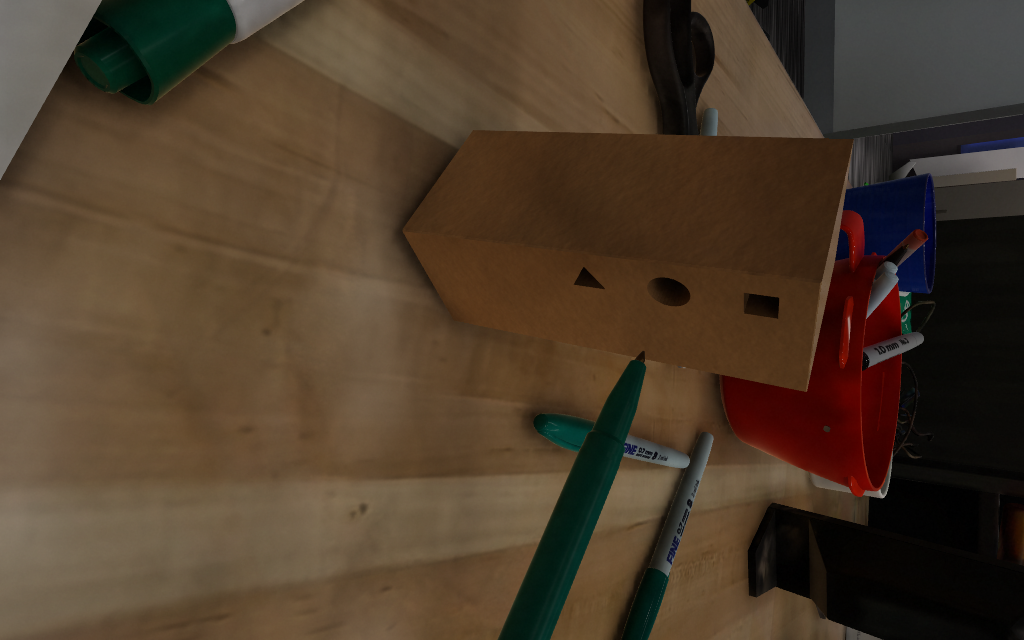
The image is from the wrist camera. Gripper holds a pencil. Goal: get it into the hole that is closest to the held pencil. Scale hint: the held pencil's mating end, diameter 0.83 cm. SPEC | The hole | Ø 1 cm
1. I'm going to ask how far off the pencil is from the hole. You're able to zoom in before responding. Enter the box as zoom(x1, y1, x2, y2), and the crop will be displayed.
zoom(470, 250, 740, 520)
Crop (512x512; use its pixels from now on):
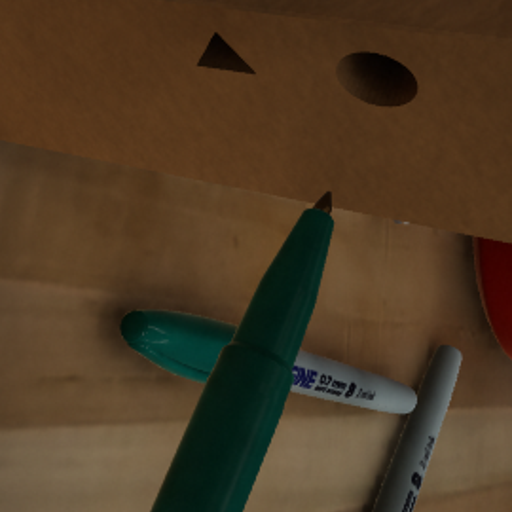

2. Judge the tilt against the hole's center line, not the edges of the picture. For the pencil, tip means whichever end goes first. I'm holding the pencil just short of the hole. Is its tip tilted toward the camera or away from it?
Toward the camera.

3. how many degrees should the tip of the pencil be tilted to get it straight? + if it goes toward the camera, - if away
-6°

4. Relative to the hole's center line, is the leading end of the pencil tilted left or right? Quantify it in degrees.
1 deg right

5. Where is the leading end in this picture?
(329, 192)

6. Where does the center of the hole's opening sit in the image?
(376, 80)

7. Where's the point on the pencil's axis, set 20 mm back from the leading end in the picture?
(263, 351)

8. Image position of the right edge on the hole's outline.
(416, 94)

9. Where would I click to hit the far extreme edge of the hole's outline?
(367, 103)

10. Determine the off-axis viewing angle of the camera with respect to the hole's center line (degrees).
53

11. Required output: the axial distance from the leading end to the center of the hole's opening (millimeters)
18.6

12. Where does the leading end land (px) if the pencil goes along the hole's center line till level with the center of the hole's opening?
(377, 68)
